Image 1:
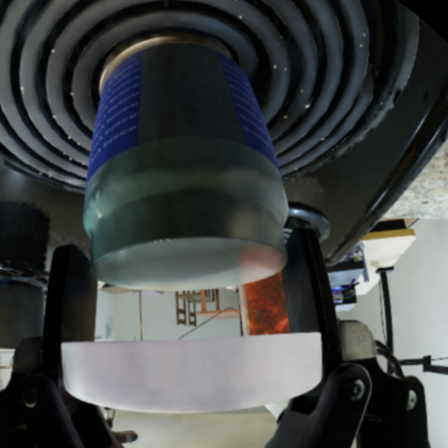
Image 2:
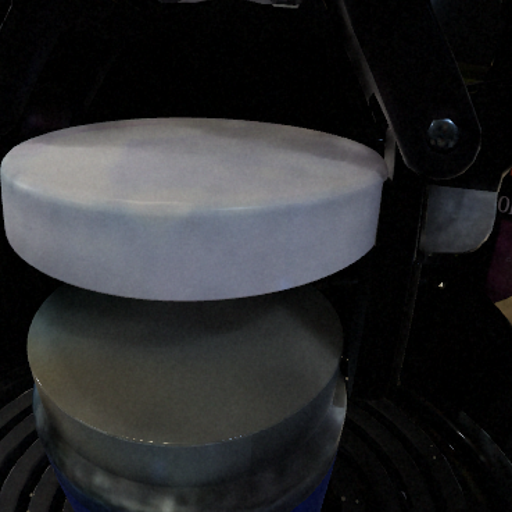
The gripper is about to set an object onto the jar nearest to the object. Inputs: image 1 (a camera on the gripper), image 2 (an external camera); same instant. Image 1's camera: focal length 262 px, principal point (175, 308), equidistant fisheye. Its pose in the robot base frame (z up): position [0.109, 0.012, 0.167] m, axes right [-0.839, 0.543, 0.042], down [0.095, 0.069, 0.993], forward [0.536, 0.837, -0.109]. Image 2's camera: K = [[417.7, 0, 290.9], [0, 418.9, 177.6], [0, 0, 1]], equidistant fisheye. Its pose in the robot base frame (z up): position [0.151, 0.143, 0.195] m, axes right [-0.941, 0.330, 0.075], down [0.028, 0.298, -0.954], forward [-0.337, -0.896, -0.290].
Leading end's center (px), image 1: (190, 339)
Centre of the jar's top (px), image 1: (188, 274)
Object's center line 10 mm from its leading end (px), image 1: (191, 377)
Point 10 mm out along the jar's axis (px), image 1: (190, 306)
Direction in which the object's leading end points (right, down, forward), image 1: [-0.02, -0.99, 0.13]
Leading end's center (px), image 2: (193, 205)
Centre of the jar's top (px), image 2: (183, 317)
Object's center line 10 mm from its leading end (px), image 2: (193, 150)
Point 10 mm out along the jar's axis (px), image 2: (181, 271)
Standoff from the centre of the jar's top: 19.6 mm
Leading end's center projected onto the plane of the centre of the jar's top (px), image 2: (195, 296)
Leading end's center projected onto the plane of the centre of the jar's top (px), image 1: (186, 267)
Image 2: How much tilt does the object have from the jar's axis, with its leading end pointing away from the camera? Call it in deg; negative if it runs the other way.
-2
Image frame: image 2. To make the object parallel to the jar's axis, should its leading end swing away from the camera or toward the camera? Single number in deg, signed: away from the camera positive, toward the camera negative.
2
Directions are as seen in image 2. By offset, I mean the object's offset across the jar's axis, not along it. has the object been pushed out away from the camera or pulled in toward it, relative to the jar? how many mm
pushed out away from the camera, 7.0 mm
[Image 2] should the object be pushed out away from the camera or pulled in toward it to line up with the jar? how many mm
pulled in toward the camera, 7.0 mm
